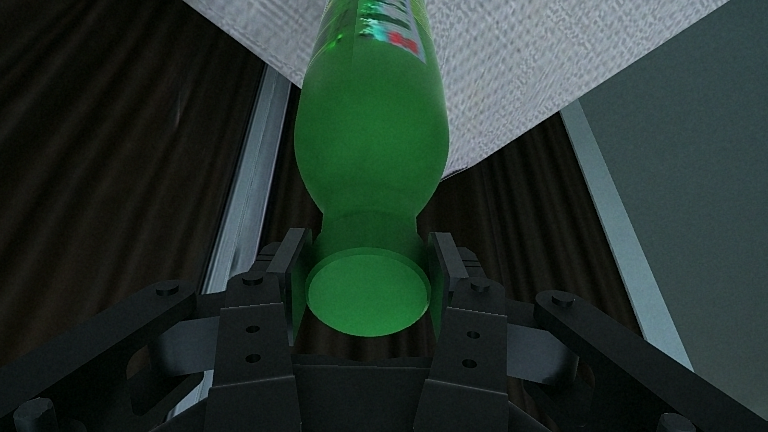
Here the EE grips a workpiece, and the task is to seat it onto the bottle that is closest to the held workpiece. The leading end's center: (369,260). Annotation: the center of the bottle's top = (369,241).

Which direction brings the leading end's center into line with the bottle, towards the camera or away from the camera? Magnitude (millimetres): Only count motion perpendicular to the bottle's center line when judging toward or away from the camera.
0.0 mm

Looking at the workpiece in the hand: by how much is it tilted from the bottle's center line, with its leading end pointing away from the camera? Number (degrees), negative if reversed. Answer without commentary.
13
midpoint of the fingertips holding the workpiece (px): (369,263)
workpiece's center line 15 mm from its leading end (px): (368,292)
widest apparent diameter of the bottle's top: 94 px
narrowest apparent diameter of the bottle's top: 56 px
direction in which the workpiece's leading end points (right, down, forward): [0.01, -0.61, 0.80]
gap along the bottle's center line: 8.0 mm
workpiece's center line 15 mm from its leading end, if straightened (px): (368,299)
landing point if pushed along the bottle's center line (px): (370,241)
